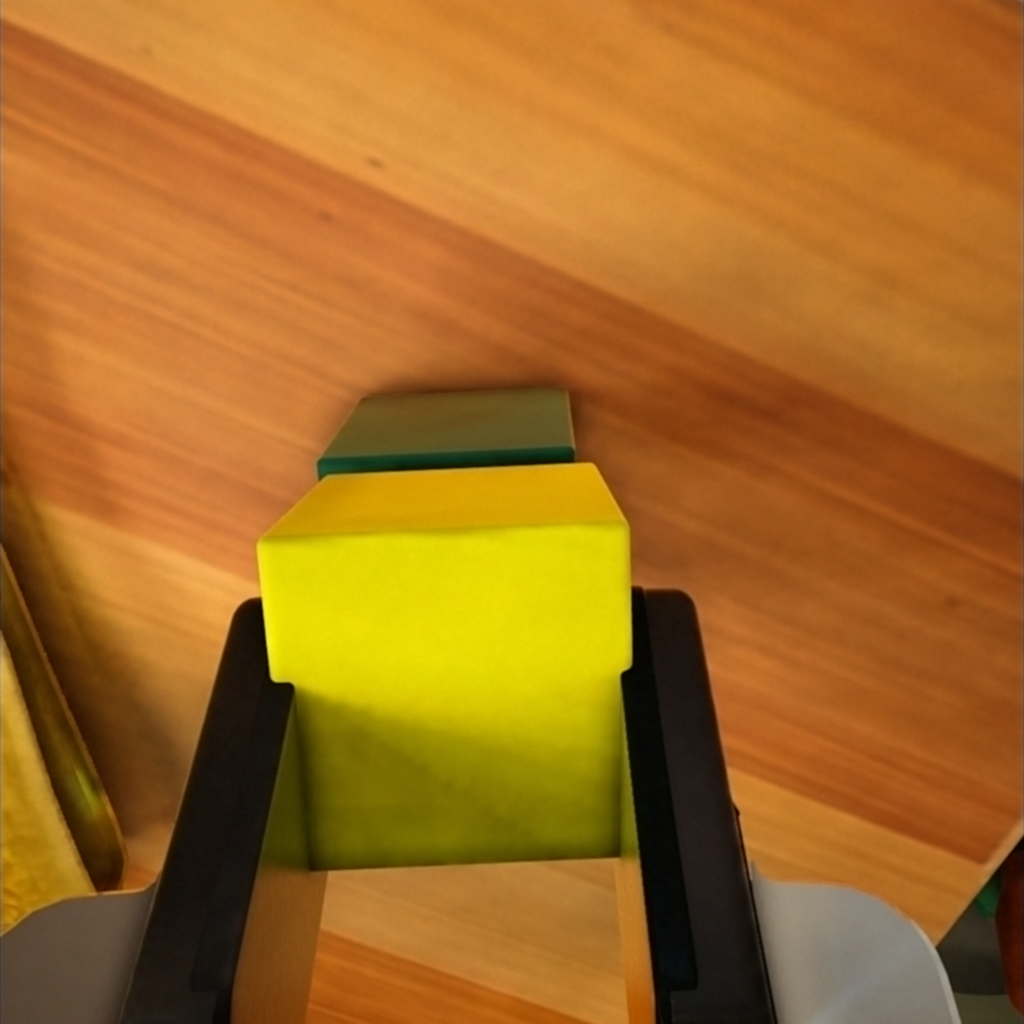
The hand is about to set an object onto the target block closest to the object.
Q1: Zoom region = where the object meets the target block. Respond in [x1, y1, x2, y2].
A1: [80, 350, 600, 870]
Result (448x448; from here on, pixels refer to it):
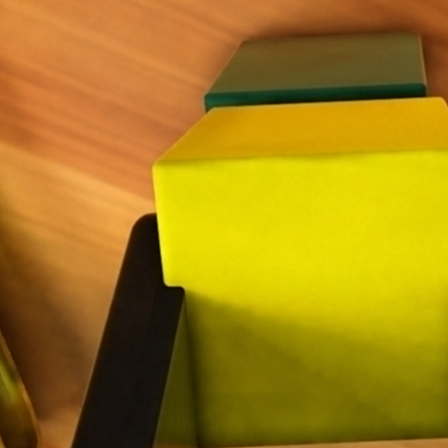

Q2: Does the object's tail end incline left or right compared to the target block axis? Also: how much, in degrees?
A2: 0 degrees

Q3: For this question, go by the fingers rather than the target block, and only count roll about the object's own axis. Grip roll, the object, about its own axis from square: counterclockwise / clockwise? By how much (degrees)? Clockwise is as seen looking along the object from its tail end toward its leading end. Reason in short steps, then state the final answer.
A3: Across its leading end, its midline runs from (220, 218) to (447, 208)
Square in the fingers, that would run from (220, 216) to (447, 211)
So it's rolled about 1° counterclockwise
So: counterclockwise, 1 degree

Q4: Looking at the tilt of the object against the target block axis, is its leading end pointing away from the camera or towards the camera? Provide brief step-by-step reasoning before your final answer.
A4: If it were straight, the object would be seen about 26° from end-on
It's seen about 17° from end-on
Its tail end leans 26 - 17 = 9° towards the camera, so its leading end points away from the camera
So: away

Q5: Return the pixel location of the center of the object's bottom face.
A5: (333, 213)

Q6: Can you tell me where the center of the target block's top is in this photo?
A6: (322, 192)

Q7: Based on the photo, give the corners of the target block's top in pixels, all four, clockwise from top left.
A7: (200, 93), (428, 83), (434, 283), (227, 290)

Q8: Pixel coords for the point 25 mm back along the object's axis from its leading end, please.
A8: (323, 289)

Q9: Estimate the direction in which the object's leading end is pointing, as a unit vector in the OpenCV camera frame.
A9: [-0.01, -0.21, 0.98]

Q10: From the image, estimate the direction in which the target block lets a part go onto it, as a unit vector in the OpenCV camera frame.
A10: [0.03, -0.36, 0.93]

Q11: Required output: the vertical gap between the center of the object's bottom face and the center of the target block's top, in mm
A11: 6.0 mm

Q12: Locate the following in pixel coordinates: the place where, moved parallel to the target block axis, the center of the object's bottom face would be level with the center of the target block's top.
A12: (336, 194)
